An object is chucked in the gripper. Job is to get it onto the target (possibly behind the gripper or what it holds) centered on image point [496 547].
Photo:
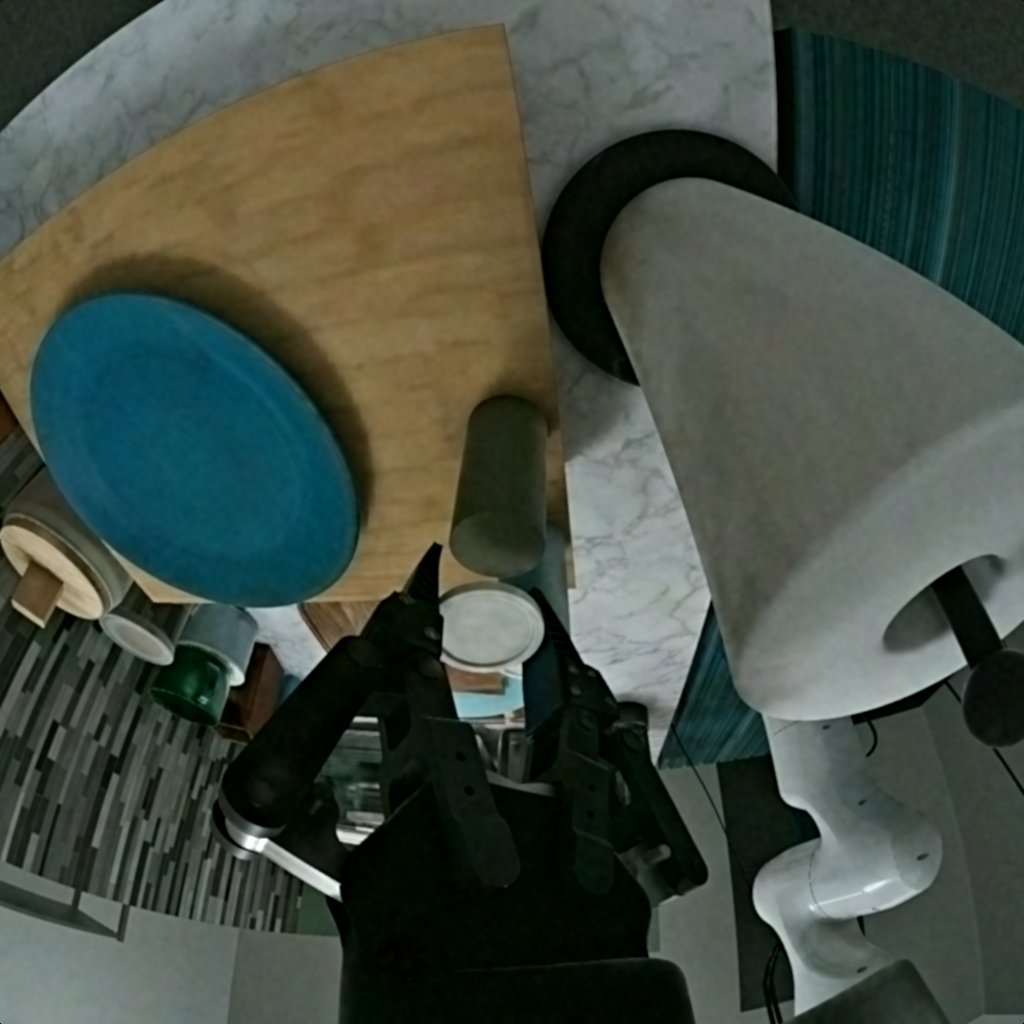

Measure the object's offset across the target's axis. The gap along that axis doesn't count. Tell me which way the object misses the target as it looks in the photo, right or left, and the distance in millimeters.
Left, 3 millimeters

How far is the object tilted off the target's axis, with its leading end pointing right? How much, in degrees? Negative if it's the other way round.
-4

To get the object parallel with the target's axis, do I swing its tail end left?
yes

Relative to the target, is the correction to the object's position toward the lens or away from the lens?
Toward the lens

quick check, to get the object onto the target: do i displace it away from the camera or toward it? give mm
toward the camera, 7 mm

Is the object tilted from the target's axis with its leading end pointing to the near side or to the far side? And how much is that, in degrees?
13° to the far side

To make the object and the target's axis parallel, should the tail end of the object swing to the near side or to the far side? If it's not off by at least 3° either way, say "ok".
far side
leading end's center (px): (484, 624)
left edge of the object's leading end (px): (426, 622)
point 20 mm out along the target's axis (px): (494, 587)
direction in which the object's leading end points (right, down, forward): [-0.06, -0.51, 0.86]
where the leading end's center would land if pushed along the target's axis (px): (489, 557)
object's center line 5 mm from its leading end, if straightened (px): (483, 636)
